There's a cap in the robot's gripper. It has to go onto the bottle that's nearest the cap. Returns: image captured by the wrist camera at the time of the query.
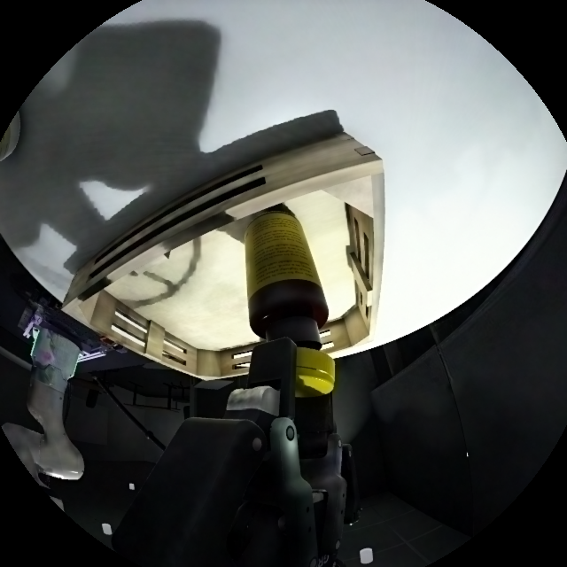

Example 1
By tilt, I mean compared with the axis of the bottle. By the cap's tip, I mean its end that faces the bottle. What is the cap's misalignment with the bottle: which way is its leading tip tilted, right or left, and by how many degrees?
Right, 14 degrees
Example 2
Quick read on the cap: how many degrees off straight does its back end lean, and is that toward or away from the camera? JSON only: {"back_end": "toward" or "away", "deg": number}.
{"back_end": "toward", "deg": 9}
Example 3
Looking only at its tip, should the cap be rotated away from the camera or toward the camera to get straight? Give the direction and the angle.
Toward the camera, 9°
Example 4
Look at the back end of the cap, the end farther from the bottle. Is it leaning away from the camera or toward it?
Toward it
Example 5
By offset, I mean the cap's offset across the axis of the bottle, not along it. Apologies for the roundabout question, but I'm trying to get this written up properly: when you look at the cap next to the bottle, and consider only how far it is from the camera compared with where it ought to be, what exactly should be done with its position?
Move it farther from the camera
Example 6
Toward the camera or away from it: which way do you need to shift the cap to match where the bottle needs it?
Away
